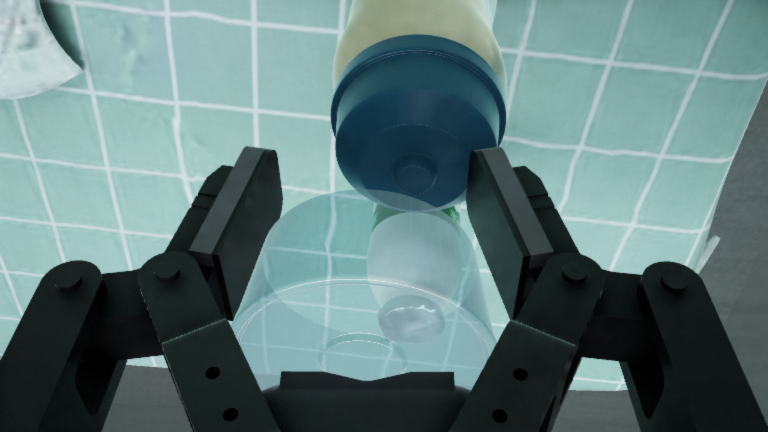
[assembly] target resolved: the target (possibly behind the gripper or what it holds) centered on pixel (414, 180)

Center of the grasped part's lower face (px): (369, 268)
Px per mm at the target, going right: 3.9
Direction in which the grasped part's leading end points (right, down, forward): [0.04, -0.70, 0.72]
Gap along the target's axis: 33.2 mm
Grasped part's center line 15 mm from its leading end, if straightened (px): (363, 323)
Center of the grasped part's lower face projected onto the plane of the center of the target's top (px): (379, 169)
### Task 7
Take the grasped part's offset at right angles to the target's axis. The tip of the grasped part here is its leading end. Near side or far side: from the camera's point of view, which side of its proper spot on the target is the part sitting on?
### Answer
Near side
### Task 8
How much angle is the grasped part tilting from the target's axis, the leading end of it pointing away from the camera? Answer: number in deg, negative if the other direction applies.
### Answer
1
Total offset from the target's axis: 9.5 mm
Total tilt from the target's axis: 1 degree
